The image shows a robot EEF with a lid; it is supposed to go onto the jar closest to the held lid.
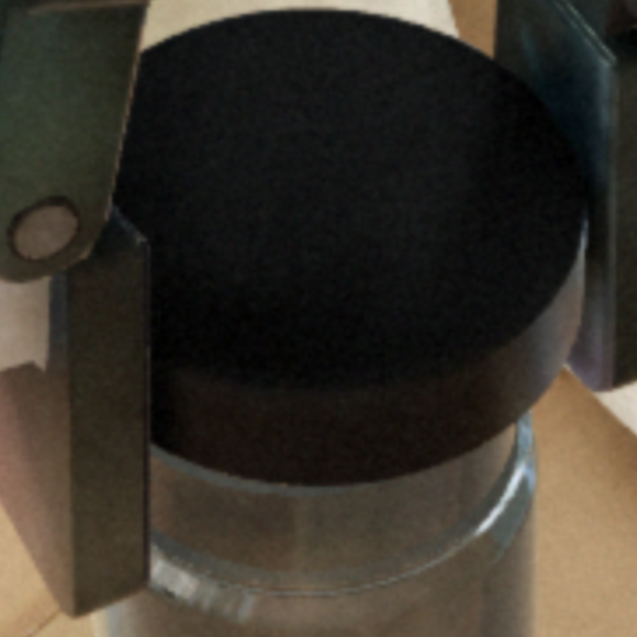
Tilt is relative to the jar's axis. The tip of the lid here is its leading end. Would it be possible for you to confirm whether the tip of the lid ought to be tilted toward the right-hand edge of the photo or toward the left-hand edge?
It ought to be tilted toward the right-hand edge.
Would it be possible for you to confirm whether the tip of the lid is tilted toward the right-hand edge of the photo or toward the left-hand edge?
It is tilted toward the left-hand edge.
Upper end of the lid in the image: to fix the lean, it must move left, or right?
left
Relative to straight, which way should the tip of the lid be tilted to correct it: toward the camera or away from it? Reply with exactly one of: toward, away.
toward
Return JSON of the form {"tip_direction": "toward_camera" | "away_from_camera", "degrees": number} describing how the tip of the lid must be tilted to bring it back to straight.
{"tip_direction": "toward_camera", "degrees": 3}
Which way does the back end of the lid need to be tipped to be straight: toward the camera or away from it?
The back end needs to be tipped away from the camera.
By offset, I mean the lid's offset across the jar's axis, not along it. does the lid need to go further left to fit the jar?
yes
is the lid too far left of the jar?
no
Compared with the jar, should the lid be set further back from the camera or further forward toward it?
Further back
